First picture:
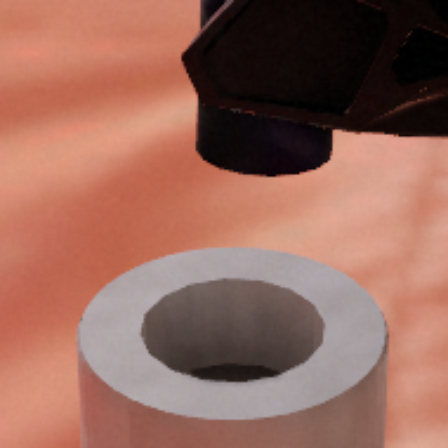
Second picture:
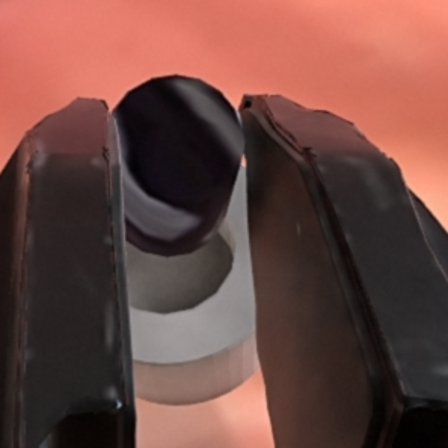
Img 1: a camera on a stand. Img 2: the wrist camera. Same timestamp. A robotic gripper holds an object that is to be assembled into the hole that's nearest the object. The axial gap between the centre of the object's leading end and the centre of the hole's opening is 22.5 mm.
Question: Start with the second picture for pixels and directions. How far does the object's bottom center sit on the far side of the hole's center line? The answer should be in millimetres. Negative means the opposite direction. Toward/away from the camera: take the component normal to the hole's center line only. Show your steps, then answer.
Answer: The second picture: bottom at (166, 199), hole at (163, 244)
The first picture: bottom at (264, 149), hole at (232, 328)
Let g be the gap along the axis, d the offset away from the second picture's camera, and s the offset to the right in the second picture
s ≈ 1.5 mm
In the second picture it looks 5.2 mm out along the axis: 0.37 g + 0.93 d - 0.01 s = 5.2
In the first picture it looks 19.2 mm out along the axis: 0.83 g + 0.08 d + 0.56 s = 19.2
Solving: g = 22.4 mm, d = -3.3 mm
So: -3.3
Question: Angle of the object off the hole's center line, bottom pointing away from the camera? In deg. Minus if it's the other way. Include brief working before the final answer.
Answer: Bottom at (166, 199)
20 mm back along its center line: (177, 121)
If it were straight, that would be at (152, 121)
The difference has a component of 4.1 px nearer to the camera
At about 8.45 px/mm, that's 4.1 / 8.45 = 0.5 mm
Its back end leans asin(0.5 / 20) = 1° that way, so its bottom points further from the camera
So: +1
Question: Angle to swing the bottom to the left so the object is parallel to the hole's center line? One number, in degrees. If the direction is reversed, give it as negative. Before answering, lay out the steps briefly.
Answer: Bottom at (166, 199)
20 mm back along its center line: (177, 121)
If it were straight, that would be at (152, 121)
The difference has a component of 24.5 px to the right
At about 9.69 px/mm, that's 24.5 / 9.69 = 2.5 mm
Its back end leans asin(2.5 / 20) = 7° that way, so its bottom points to the left
So: -7
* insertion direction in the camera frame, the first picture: [-0.01, 0.86, 0.51]
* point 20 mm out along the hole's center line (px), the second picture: (151, 186)
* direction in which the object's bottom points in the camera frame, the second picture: [0.05, 0.49, 0.87]
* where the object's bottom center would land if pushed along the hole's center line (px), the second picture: (177, 263)
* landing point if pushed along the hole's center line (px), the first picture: (264, 323)
